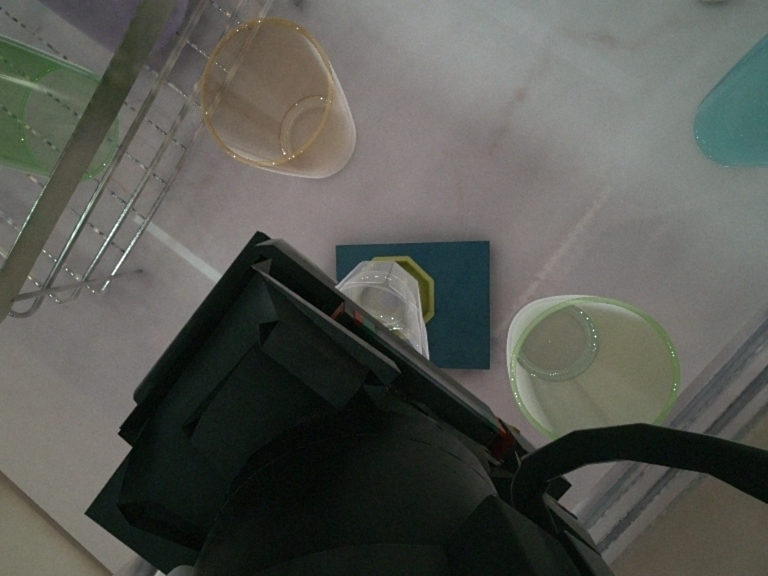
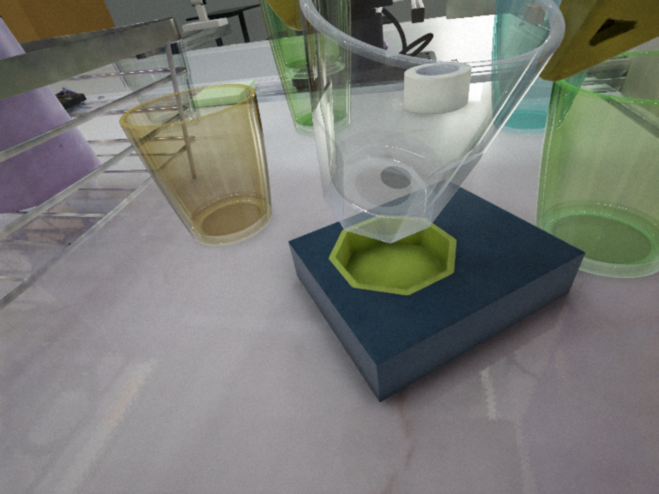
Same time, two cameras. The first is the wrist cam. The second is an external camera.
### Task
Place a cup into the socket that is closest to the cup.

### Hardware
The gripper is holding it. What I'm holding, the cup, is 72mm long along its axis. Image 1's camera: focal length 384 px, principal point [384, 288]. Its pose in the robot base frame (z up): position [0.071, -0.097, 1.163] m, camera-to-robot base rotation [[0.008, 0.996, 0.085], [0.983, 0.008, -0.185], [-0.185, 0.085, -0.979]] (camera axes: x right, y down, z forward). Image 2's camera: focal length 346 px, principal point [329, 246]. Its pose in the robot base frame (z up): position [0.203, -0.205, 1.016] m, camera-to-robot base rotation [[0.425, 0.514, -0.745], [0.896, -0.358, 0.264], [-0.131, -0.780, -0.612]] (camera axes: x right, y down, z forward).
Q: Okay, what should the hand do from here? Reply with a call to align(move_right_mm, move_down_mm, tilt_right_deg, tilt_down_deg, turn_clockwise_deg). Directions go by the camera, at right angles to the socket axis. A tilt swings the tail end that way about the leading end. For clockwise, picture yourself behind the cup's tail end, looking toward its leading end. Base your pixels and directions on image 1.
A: align(2.3, 4.5, -1, -21, 0)
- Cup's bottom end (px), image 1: [381, 295]
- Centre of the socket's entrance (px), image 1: [392, 298]
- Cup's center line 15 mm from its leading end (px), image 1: [377, 307]
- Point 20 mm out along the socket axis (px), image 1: [386, 301]
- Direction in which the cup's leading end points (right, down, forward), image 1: [0.15, -0.43, 0.89]
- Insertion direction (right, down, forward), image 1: [0.19, -0.08, 0.98]
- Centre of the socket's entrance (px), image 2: [392, 249]
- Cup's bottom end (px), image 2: [380, 196]
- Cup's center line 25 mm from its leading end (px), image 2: [392, 149]
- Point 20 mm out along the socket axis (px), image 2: [391, 212]
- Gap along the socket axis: 26.1 mm
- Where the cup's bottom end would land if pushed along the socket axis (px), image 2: [382, 245]
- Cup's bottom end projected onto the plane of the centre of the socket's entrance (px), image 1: [388, 291]
